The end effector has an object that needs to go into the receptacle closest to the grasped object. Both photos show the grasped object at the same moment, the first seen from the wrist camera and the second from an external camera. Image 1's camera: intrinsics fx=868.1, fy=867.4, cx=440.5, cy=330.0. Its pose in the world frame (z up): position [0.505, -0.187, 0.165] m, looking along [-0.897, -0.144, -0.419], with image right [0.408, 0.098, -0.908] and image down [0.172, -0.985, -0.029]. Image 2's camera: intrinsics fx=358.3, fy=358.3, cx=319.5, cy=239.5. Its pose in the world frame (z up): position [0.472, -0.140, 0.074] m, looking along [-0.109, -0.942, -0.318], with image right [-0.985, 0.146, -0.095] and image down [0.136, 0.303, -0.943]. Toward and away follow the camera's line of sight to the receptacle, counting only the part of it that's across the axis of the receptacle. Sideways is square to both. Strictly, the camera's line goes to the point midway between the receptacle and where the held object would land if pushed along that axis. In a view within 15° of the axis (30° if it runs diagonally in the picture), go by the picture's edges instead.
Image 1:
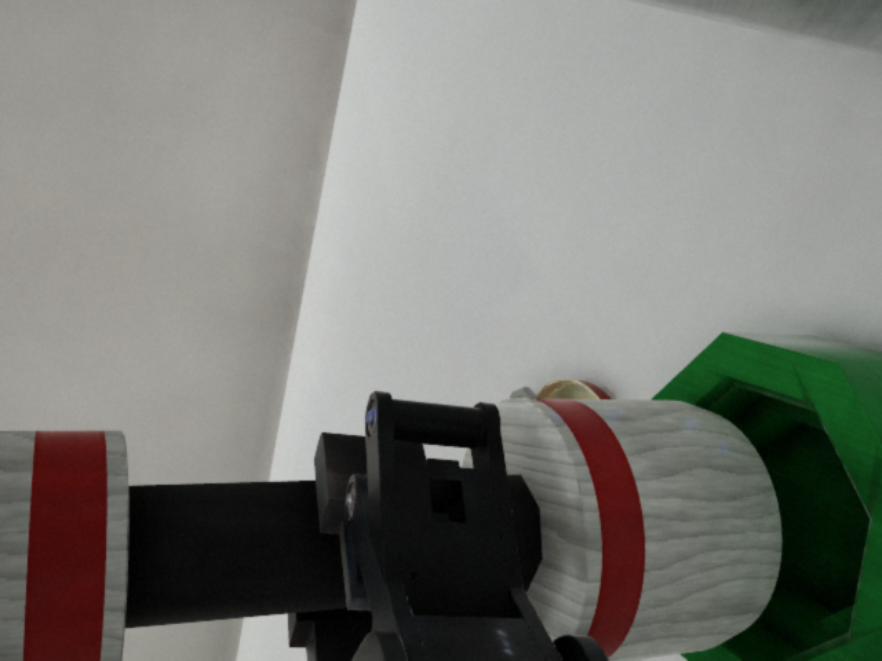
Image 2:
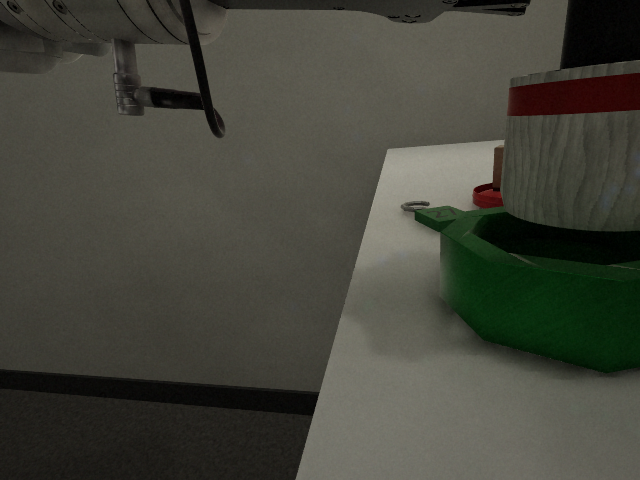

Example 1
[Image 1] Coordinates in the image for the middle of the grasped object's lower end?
(697, 520)
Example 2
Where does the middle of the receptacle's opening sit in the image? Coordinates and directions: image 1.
(745, 520)
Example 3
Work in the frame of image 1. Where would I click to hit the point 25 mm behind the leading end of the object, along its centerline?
(602, 526)
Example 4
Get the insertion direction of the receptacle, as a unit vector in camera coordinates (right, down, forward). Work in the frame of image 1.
[0.91, 0.03, 0.42]
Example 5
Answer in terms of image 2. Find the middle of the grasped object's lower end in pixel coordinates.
(580, 210)
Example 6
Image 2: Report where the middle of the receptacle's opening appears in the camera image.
(563, 230)
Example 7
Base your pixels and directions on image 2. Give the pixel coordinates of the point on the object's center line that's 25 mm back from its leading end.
(592, 137)
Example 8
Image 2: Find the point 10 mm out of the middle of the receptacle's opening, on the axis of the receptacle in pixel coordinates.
(567, 202)
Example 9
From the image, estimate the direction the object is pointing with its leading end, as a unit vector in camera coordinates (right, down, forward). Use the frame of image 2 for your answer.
[0.08, 0.94, 0.33]
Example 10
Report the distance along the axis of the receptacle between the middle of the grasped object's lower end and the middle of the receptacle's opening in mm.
5.5 mm
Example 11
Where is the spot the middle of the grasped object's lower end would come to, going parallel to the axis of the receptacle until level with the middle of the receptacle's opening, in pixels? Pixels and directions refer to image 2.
(578, 225)
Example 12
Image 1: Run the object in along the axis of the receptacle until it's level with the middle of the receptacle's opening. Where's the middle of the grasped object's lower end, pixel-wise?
(717, 519)
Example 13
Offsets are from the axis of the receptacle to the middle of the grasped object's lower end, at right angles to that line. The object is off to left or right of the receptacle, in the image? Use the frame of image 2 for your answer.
Right
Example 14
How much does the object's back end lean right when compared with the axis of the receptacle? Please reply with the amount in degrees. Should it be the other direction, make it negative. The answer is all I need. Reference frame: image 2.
1
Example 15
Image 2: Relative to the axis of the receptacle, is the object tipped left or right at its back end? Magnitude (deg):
1° right
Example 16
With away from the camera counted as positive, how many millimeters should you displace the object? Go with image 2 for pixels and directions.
-7.5 mm
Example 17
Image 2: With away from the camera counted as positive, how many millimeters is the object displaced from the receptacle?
7.5 mm
